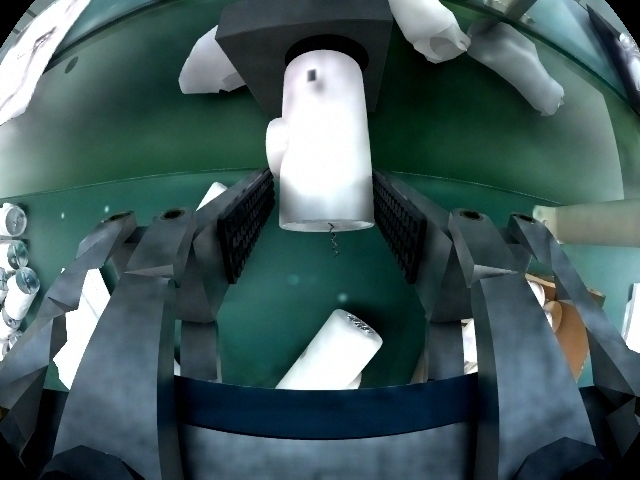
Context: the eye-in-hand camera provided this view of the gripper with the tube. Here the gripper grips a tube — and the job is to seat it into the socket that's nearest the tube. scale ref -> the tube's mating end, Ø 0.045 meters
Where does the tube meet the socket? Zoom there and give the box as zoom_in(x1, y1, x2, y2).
zoom_in(140, 0, 490, 350)
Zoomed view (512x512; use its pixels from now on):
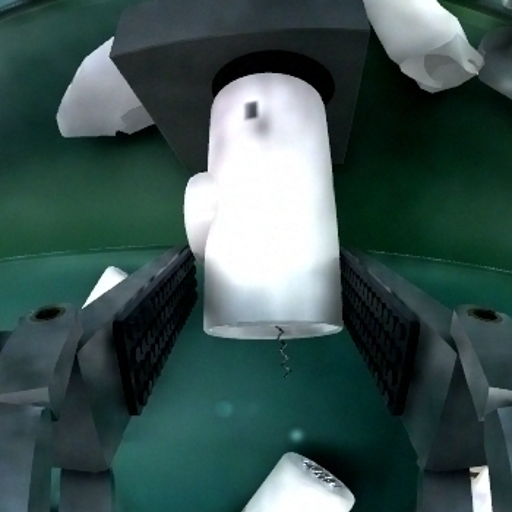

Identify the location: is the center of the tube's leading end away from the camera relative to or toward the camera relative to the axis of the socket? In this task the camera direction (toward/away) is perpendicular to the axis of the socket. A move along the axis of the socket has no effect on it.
toward

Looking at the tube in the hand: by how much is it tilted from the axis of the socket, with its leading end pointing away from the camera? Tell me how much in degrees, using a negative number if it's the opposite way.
+5

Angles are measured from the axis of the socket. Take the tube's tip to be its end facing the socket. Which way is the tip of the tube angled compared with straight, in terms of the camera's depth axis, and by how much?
Away from the camera, 5°
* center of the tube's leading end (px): [267, 107]
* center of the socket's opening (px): [273, 90]
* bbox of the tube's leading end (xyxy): [213, 70, 321, 137]
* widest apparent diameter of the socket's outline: 106 px
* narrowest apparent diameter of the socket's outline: 62 px
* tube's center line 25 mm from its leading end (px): [269, 155]
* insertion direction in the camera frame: [-0.01, -1.00, -0.01]
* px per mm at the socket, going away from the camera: 1.3
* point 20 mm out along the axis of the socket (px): [274, 125]

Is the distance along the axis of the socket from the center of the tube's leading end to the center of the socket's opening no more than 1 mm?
no
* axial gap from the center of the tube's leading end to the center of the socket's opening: 14.8 mm
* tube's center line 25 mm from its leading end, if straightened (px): [268, 158]
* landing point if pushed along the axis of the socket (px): [267, 81]
